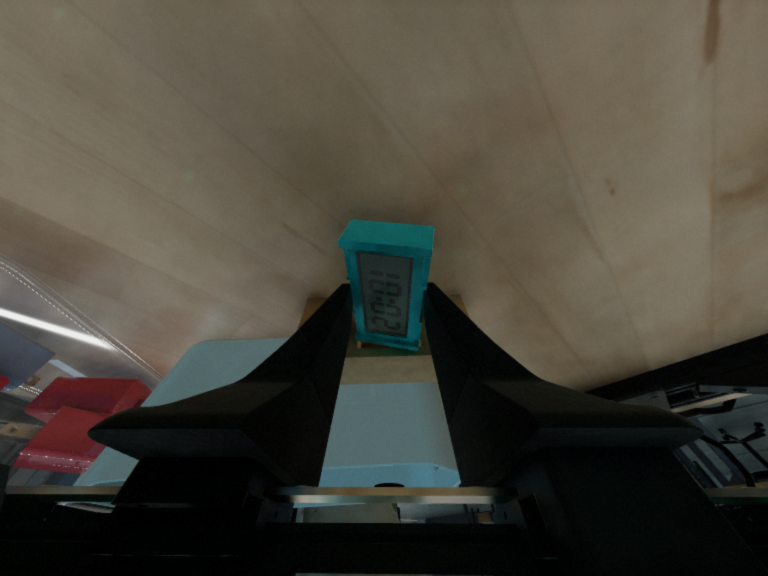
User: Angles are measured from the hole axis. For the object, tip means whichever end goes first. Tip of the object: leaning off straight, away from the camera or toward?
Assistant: Away

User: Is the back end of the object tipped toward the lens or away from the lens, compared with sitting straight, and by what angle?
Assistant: Toward the lens, 2°

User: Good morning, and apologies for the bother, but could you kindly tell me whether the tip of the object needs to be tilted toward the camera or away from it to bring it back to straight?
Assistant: Toward

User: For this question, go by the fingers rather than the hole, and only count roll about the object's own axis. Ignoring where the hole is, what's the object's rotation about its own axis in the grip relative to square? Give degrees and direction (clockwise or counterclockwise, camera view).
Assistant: 11° clockwise

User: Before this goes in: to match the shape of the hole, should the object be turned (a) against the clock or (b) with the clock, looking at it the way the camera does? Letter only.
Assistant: a
